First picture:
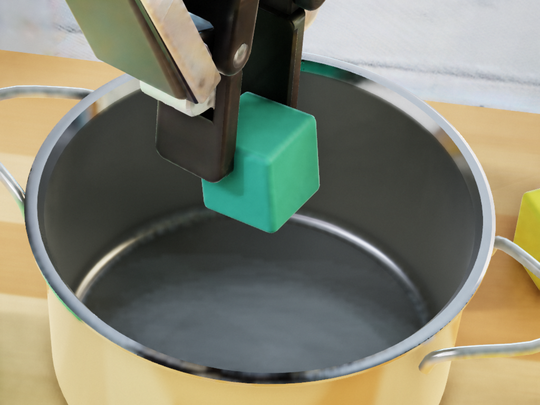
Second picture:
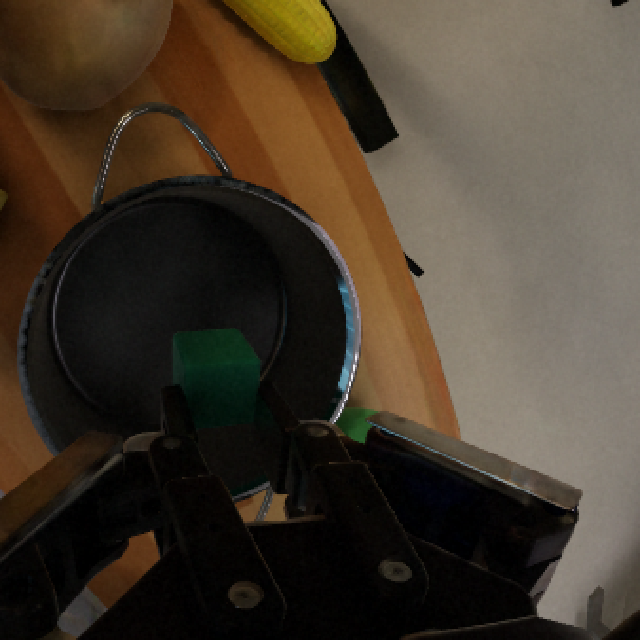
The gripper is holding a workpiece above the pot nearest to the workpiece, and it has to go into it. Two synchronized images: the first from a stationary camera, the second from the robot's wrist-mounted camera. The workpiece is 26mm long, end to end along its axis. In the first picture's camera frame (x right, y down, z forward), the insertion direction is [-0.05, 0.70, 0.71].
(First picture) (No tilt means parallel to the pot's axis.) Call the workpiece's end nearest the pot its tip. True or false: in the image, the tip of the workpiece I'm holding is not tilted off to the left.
True
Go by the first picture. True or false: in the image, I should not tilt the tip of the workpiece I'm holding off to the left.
False
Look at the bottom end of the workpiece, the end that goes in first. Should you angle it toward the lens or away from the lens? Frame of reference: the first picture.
away
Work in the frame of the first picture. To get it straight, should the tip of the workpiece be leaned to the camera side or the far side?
Lean it 5° to the far side.
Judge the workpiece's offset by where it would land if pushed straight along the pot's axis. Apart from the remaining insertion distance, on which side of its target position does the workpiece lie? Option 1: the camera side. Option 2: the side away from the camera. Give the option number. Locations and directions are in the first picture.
1
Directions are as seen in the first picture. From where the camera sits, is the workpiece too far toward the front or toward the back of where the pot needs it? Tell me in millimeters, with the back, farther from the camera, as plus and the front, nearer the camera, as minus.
-1 mm
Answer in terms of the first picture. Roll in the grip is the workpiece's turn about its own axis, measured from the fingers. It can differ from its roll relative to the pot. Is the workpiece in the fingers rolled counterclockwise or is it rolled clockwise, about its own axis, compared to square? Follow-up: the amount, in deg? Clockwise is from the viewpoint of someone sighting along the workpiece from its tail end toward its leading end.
0°
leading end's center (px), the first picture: [262, 199]
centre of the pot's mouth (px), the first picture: [261, 201]
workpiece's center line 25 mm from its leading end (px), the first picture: [256, 127]
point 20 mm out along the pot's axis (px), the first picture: [264, 148]
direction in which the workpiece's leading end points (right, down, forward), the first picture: [0.06, 0.77, 0.64]
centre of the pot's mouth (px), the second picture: [201, 360]
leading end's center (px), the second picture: [205, 359]
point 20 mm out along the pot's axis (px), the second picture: [216, 379]
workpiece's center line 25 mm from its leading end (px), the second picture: [222, 395]
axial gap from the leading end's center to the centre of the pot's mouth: 2 mm
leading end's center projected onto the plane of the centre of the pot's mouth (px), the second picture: [203, 358]
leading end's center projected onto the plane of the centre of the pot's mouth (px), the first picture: [262, 203]
